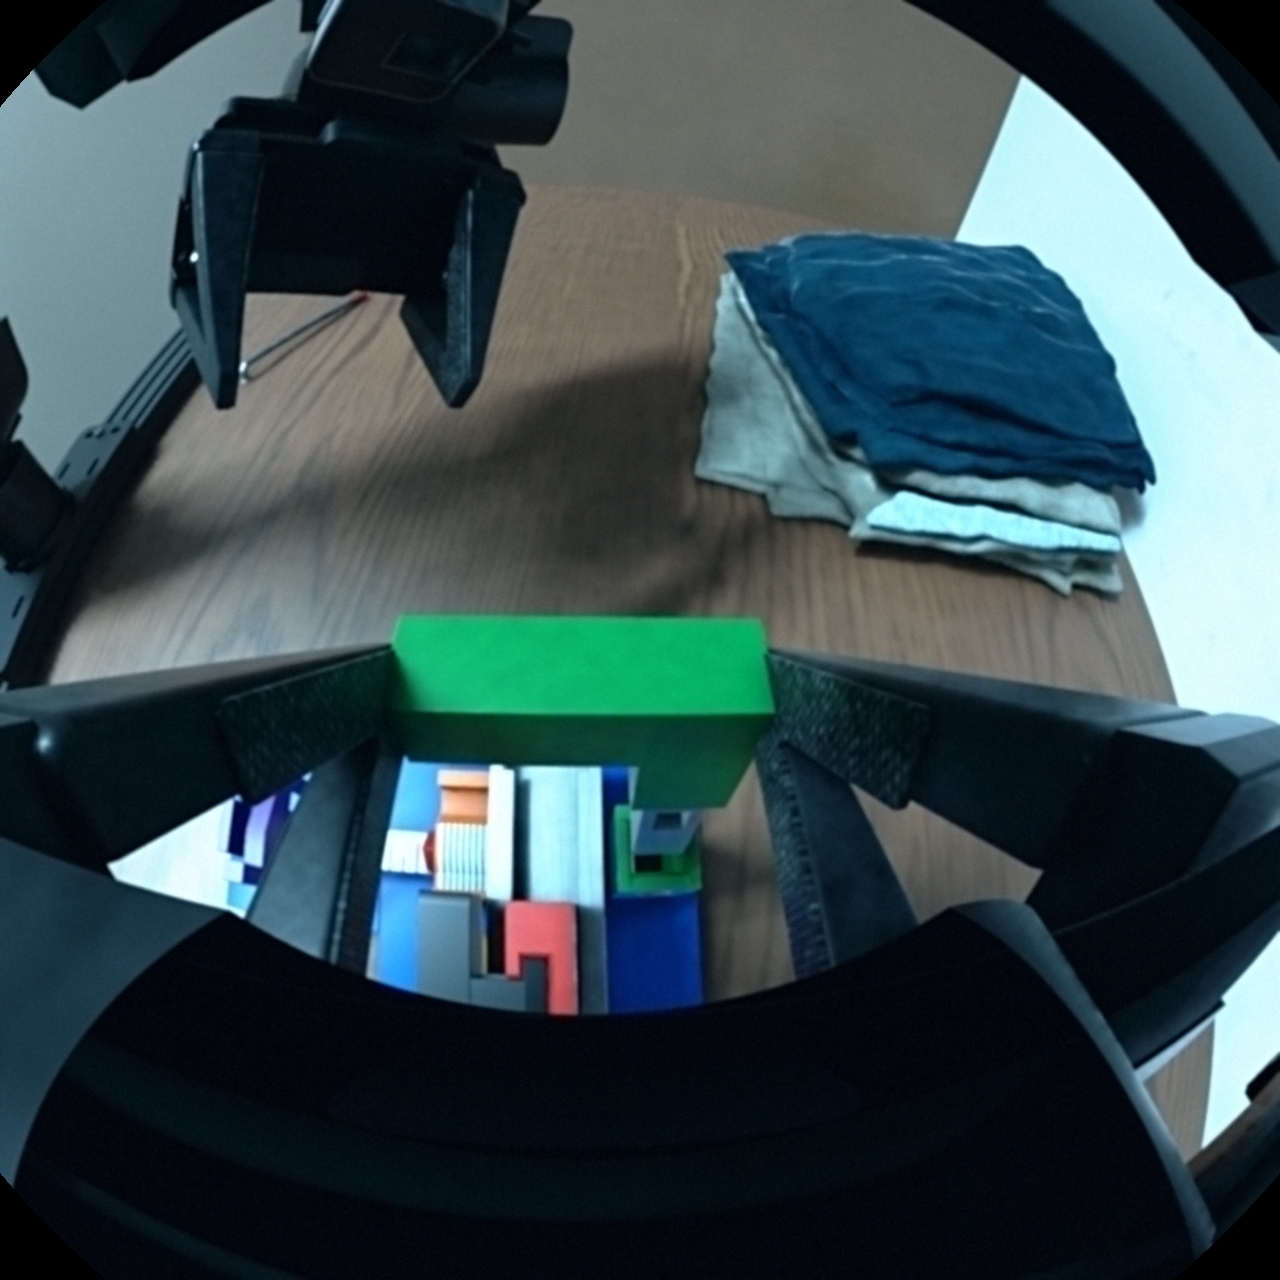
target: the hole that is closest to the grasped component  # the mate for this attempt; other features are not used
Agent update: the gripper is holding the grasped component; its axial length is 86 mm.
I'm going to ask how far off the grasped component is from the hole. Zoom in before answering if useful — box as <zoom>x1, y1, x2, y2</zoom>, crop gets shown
<zoom>580, 750, 760, 930</zoom>
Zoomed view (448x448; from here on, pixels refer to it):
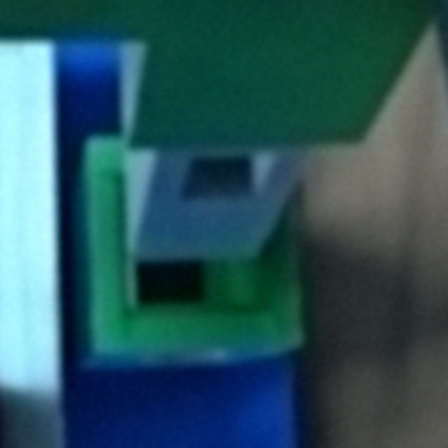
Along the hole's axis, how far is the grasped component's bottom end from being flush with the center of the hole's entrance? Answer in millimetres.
Unclear when looking along the axis: probably 0 to 16 mm. A look from the side would help.
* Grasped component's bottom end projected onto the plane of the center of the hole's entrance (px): (179, 221)
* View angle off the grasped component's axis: 19°
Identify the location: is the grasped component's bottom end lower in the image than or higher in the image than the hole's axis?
Higher
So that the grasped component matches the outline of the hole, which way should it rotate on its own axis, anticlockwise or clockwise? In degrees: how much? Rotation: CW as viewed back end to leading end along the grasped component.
0°
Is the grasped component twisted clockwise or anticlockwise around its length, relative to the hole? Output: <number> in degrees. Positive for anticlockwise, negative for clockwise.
0
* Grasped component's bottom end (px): (185, 214)
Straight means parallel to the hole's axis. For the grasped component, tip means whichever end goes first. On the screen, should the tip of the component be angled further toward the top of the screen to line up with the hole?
Yes
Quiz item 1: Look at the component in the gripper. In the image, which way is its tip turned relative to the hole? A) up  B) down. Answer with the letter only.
B
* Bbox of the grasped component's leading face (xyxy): [132, 166, 239, 264]
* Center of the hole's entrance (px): (194, 242)
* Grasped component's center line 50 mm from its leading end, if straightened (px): (254, 127)
